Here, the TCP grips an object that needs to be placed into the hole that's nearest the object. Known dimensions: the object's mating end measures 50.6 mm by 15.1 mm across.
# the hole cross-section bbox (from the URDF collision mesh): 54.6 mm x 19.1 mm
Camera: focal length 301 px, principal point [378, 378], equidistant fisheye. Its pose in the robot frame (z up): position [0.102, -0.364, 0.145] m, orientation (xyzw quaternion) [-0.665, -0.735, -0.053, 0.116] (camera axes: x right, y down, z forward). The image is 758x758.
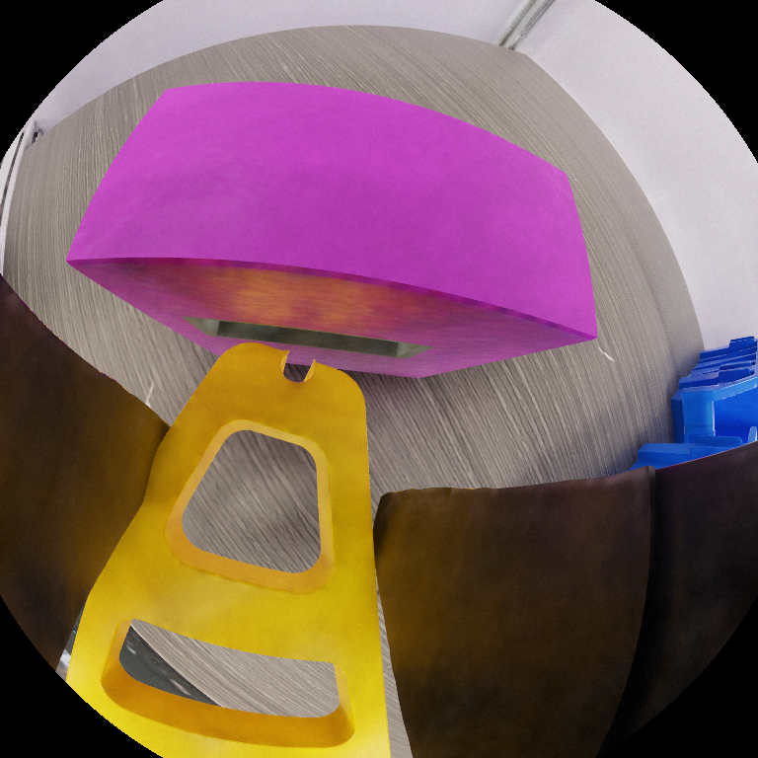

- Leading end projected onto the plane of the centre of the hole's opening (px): [301, 338]
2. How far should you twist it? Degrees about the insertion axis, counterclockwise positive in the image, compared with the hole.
+6
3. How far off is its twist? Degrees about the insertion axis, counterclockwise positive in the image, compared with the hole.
-6
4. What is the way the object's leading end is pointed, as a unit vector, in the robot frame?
[-0.95, 0.18, -0.27]
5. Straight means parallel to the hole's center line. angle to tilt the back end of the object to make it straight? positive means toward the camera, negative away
-15°
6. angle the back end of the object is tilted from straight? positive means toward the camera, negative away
+15°
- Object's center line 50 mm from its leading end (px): [246, 562]
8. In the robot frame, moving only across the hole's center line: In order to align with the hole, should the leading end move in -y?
No
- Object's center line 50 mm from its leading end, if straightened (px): [286, 550]
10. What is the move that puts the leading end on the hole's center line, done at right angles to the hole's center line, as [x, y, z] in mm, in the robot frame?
[0.0, 1.5, -0.2]
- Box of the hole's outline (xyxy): [195, 318, 420, 357]
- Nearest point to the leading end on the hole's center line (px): [303, 366]
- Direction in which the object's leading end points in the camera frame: [0.19, -0.90, 0.39]
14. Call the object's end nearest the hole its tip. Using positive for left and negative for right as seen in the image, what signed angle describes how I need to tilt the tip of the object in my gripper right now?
11°
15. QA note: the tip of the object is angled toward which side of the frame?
Right
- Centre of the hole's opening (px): [306, 338]
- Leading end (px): [297, 365]
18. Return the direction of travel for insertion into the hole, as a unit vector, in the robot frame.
[-1.00, 0.00, 0.00]
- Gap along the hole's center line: 7.1 mm
